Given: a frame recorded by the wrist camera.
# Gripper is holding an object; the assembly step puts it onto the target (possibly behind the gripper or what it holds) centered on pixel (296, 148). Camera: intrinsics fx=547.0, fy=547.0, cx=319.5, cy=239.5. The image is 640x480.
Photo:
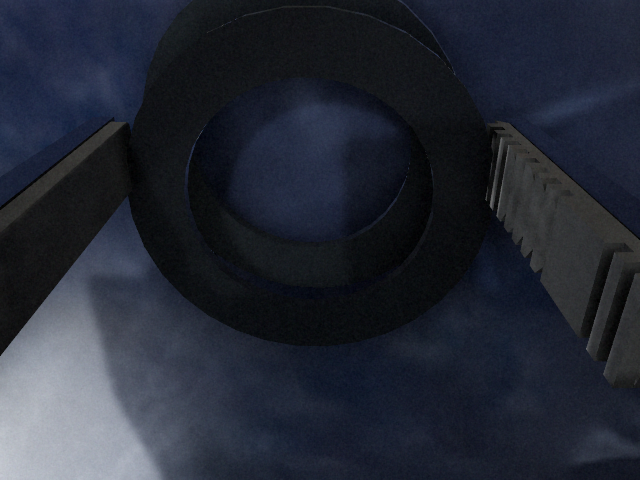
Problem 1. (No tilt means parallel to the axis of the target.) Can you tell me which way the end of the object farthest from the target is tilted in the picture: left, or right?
Right
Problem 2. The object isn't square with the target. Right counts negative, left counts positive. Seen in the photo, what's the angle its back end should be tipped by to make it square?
9.5°
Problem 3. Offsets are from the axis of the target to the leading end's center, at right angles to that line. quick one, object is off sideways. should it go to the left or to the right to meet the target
to the left
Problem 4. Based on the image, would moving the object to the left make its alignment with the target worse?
No
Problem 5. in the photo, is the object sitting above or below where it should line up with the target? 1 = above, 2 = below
2
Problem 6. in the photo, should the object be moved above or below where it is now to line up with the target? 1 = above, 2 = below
1
